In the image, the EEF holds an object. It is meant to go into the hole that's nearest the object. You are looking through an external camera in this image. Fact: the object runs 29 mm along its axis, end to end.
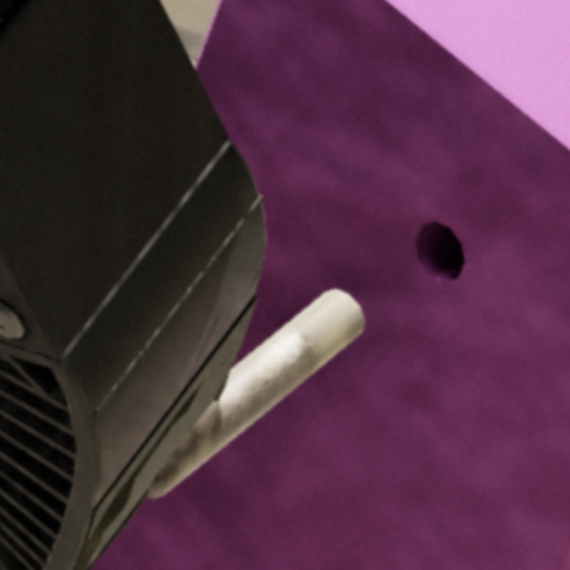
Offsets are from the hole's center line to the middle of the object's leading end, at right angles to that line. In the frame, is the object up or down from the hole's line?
It's down from the line in the frame.

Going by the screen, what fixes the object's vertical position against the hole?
Bring it higher

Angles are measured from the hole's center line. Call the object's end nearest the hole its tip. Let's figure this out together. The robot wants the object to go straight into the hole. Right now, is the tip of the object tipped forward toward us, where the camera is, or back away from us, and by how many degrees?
Forward toward us, 5 degrees.

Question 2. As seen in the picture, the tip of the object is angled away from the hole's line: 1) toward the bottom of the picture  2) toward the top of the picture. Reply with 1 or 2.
2

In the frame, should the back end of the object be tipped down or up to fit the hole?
up

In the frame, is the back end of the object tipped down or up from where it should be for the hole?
down

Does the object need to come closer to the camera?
No.

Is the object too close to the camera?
Yes.
